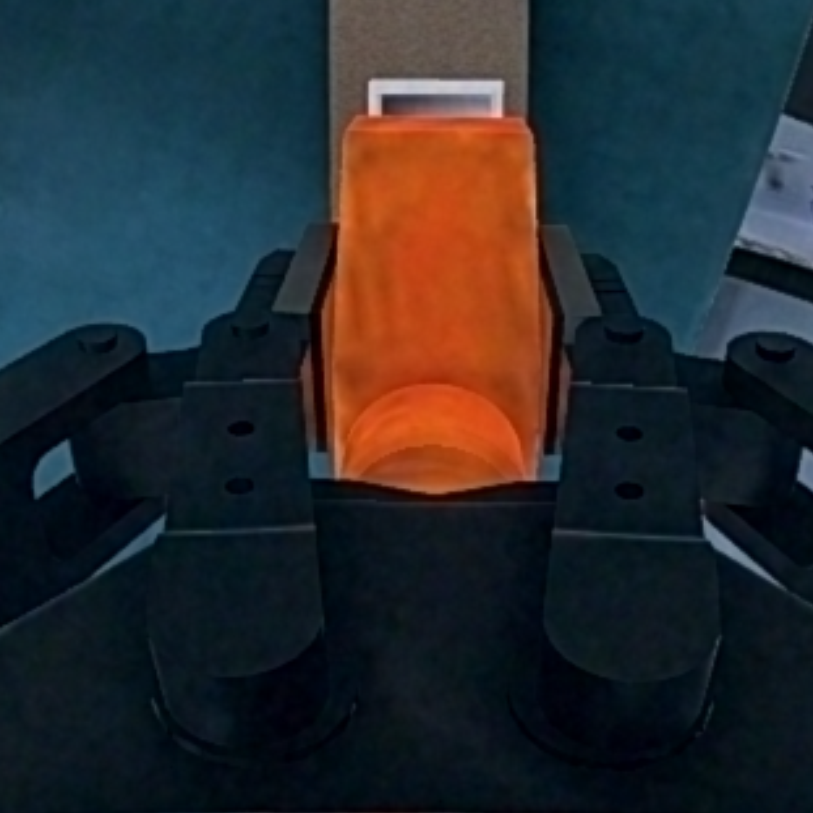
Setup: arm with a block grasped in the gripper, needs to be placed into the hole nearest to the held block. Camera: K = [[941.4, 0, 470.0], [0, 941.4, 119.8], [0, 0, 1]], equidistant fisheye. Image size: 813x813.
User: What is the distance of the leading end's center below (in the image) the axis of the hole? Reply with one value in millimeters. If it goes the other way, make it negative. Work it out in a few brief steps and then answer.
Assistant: Leading end at (437, 283), hole at (435, 214)
Gap along the axis ≈ 72.7 mm
Pushed straight in, it lands at (437, 198)
Its miss has a component of 15.9 px up in the image
Scale that way ≈ 3.78 px/mm
Offset = 15.9 / 3.78 = 4.2 mm
So: -4.2
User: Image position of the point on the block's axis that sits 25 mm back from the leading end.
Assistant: (436, 330)
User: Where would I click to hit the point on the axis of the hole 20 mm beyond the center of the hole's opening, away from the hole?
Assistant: (435, 233)
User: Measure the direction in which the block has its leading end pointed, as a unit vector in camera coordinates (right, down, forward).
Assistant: [-0.03, -0.12, 0.99]
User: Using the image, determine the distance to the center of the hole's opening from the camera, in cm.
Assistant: 24.3 cm
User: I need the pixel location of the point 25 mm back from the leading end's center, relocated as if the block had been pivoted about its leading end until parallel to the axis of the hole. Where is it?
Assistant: (437, 331)
